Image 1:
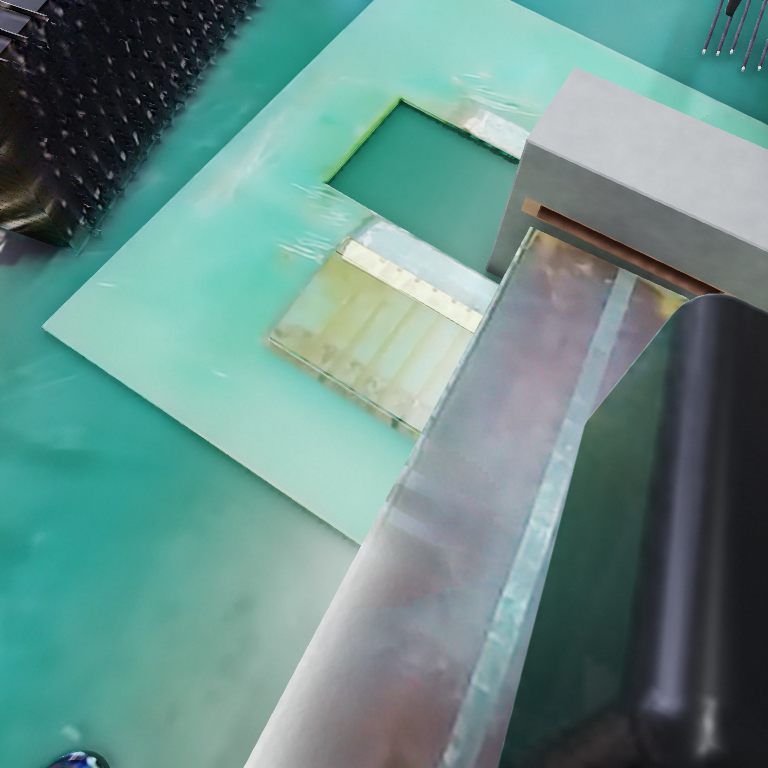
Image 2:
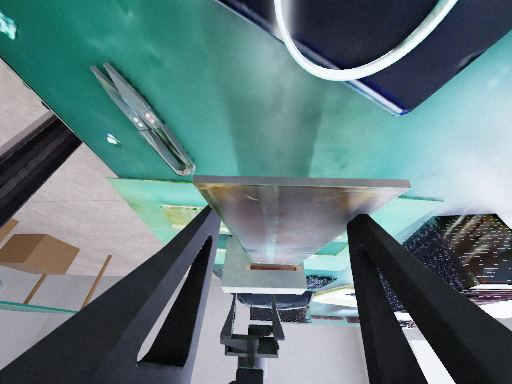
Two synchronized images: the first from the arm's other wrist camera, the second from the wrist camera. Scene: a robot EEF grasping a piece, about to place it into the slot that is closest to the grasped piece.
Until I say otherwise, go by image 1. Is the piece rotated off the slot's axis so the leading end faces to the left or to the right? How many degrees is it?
Left, 5°

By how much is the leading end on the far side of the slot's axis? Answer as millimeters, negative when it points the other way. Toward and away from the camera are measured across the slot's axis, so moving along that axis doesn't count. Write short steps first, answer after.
Image 1: leading end at (612, 266), slot at (626, 253)
Image 2: leading end at (274, 263), slot at (273, 267)
Let g be the gap along the axis, d the offset away from image 1's camera, and s the offset to the right in image 1
s ≈ -2.4 mm
In image 1 it looks 6.5 mm out along the axis: 0.75 g + 0.66 d = 6.5
In image 2 it looks 7.4 mm out along the axis: 0.29 g + 0.89 d - 0.35 s = 7.4
Solving: g = 3.1 mm, d = 6.4 mm
So: 6.4

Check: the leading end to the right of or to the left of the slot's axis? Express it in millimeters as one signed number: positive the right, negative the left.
-2.4

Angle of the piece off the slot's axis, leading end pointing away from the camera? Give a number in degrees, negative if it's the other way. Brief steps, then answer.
Leading end at (612, 266)
50 mm back along its center line: (577, 355)
If it were straight, that would be at (558, 366)
The difference has a component of 14.9 px nearer to the camera
At about 1.51 px/mm, that's 14.9 / 1.51 = 9.9 mm
Its tail end leans asin(9.9 / 50) = 11° that way, so its leading end points further from the camera
So: 11

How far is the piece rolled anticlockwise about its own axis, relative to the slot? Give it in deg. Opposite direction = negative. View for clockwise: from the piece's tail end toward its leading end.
-3

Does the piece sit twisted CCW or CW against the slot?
It sits twisted 3° CW.
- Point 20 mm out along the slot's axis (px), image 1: (606, 291)
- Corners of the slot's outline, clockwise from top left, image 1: (540, 205), (724, 292), (715, 302), (536, 216)
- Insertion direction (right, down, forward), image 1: [0.51, -0.78, 0.37]
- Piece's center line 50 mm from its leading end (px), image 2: (275, 259)
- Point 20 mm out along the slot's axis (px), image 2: (274, 264)
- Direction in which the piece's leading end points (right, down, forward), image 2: [0.06, 0.44, 0.90]
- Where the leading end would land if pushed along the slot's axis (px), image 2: (274, 263)
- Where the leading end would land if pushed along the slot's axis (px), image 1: (615, 260)

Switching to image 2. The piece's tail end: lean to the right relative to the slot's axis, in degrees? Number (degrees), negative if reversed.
0
